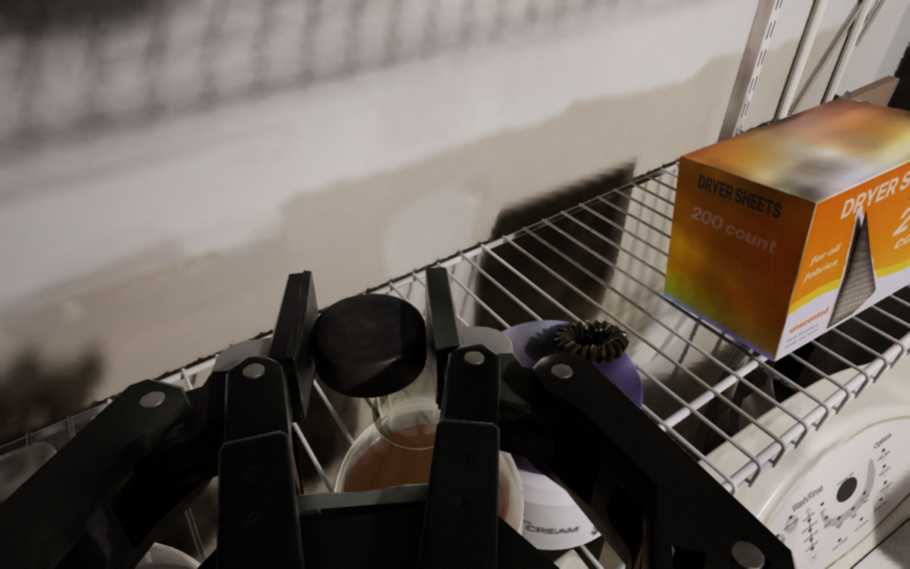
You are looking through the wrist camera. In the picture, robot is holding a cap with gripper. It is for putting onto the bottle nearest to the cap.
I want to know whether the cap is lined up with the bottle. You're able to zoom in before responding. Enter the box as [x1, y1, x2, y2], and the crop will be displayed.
[190, 160, 490, 460]
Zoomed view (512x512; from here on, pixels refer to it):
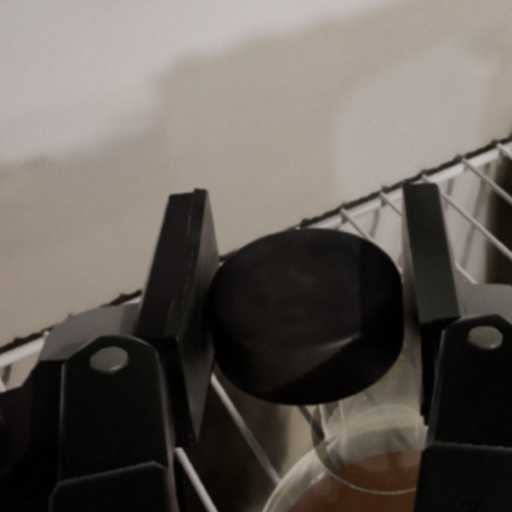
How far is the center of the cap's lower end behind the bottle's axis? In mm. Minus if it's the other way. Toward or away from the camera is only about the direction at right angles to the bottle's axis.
-2
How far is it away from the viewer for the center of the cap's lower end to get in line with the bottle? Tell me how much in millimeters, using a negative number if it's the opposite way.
+2
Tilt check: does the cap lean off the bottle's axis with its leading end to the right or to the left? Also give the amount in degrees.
Left, 3°
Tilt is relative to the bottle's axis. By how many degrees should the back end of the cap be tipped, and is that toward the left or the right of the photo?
3°, toward the left.
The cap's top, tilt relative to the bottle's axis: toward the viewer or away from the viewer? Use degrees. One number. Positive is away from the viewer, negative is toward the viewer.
+3
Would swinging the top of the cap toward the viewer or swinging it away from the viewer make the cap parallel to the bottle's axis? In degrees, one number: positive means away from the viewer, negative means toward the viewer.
-3
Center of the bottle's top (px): [387, 376]
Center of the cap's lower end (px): [310, 336]
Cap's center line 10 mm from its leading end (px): [306, 289]
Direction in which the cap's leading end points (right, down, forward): [-0.03, 0.81, 0.59]
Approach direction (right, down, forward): [0.02, 0.77, 0.64]
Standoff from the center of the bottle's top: 14 mm
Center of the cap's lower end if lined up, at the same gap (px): [382, 319]
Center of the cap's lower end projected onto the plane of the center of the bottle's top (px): [319, 393]
